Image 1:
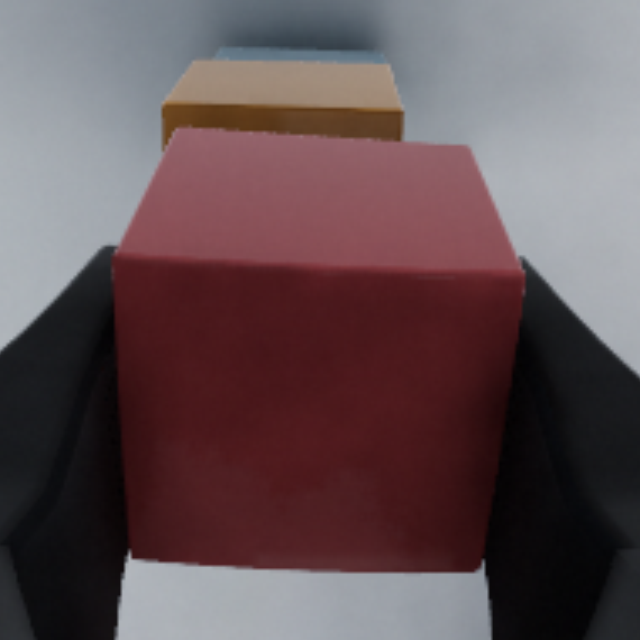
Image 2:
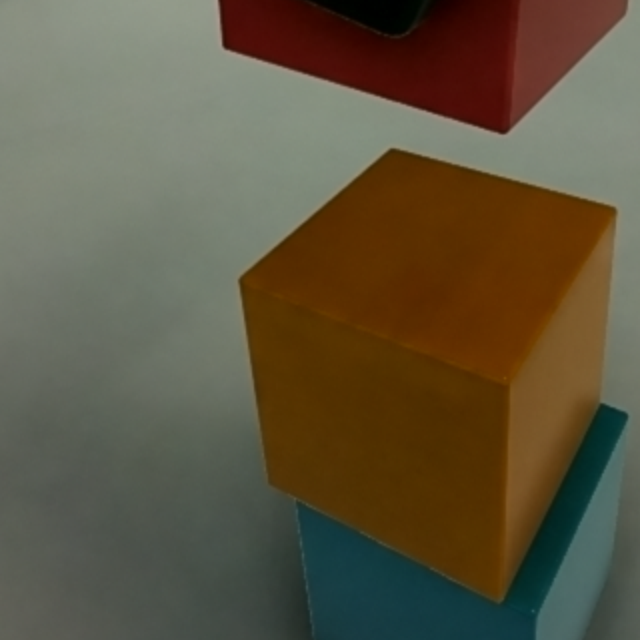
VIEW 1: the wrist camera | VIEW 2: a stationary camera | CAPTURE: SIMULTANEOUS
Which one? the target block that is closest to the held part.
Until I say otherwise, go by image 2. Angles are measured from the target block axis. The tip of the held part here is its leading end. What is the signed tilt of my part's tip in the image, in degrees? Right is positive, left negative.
-3°
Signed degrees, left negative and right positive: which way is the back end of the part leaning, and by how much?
+3°
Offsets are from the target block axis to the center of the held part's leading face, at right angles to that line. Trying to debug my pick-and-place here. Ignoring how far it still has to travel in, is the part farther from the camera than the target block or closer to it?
Farther
